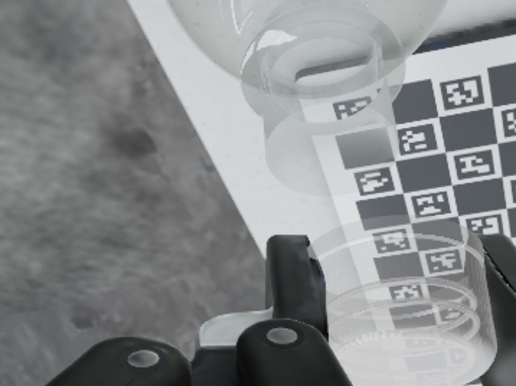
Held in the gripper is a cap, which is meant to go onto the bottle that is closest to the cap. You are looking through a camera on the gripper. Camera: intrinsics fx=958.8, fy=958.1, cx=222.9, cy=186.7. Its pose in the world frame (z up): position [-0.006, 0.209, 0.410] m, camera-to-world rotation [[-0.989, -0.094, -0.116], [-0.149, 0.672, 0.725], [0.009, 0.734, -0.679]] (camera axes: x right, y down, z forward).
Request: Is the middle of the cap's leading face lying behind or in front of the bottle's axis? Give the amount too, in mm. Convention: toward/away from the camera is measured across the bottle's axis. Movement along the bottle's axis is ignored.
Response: Behind, 12.8 mm
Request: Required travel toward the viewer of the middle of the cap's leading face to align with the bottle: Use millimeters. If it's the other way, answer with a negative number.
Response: 12.8
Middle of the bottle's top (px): (323, 81)
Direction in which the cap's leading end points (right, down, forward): [0.00, -0.85, 0.53]
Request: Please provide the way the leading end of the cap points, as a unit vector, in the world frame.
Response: [0.02, -0.18, -0.98]
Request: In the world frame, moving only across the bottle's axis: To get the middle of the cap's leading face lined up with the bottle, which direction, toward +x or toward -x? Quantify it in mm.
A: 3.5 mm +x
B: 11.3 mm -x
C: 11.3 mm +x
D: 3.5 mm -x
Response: C
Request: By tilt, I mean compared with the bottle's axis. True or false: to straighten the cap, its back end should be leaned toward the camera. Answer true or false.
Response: true
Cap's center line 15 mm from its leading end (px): (399, 341)
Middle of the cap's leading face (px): (391, 260)
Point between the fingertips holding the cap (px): (382, 281)
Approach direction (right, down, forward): [-0.01, -0.73, 0.68]
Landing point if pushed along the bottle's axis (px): (368, 123)
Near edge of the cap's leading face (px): (385, 215)
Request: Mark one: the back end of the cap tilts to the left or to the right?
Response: left
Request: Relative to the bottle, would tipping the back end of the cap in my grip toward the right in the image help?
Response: Yes
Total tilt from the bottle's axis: 10.6°
